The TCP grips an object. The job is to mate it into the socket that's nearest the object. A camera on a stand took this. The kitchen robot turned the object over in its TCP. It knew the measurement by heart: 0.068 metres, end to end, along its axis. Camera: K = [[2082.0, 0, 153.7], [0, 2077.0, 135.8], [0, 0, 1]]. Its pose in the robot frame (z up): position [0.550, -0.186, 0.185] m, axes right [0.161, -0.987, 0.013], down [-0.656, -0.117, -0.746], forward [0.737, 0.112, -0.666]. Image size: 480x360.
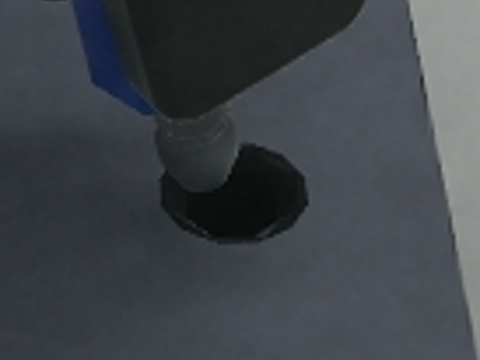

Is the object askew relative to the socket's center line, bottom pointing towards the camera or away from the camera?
away
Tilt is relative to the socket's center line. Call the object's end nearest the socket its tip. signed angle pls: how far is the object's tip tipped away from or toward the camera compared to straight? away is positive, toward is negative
+7°
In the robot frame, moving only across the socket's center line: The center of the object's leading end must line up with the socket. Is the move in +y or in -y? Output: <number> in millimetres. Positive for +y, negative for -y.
-2.5
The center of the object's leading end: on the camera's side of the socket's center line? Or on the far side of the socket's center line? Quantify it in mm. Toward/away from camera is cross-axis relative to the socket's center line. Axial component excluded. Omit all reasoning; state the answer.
4.9 mm to the camera's side
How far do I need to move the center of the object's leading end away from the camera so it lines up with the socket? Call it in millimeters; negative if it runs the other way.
4.9
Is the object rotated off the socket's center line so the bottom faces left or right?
right
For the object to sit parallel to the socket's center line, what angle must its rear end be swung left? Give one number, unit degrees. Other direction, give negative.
-9
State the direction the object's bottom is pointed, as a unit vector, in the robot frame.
[0.14, -0.14, -0.98]
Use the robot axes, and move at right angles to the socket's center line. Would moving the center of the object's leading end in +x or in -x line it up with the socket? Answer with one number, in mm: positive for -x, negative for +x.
-5.2
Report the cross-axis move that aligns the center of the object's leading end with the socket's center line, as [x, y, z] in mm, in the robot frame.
[5.2, -2.5, 0.0]
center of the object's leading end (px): (203, 174)
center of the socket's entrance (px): (233, 191)
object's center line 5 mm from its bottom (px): (197, 141)
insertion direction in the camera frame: [-0.01, 0.75, 0.67]
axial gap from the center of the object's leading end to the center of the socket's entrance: 6.7 mm
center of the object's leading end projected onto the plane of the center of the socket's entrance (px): (201, 223)
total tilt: 11 degrees
